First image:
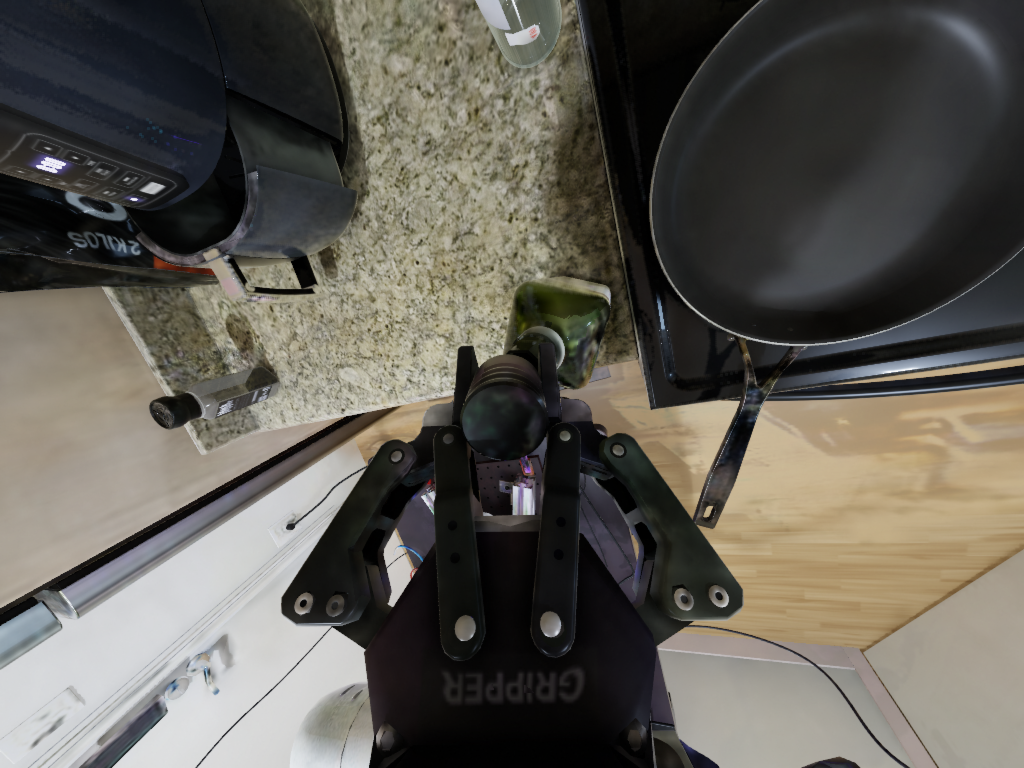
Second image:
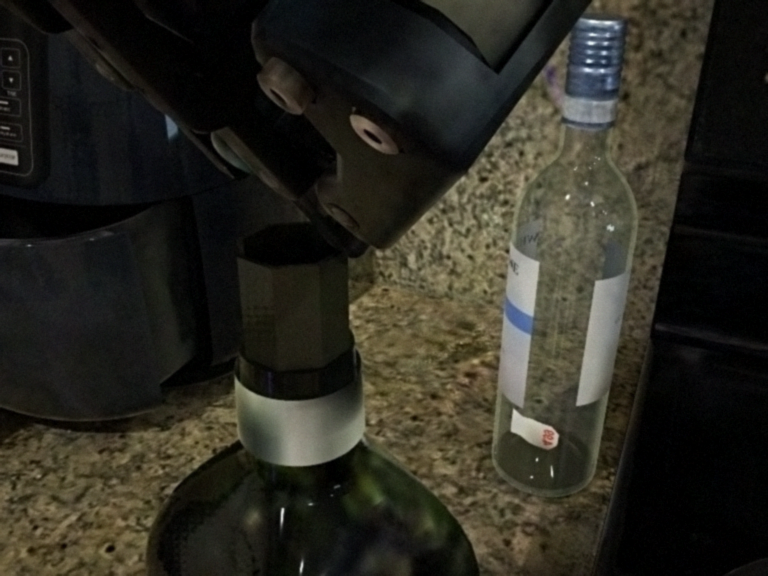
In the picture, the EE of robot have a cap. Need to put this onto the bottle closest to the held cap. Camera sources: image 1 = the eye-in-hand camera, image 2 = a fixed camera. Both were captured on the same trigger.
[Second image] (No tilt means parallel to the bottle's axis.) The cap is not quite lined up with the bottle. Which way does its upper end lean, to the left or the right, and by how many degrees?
To the right, 10°
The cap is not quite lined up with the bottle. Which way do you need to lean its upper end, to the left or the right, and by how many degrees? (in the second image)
To the left, 10°
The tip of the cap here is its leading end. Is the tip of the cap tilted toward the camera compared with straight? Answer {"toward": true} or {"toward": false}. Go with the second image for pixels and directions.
{"toward": false}
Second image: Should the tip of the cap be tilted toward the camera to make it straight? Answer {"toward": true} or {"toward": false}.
{"toward": true}
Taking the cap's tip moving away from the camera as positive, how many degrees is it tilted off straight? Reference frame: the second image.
12°
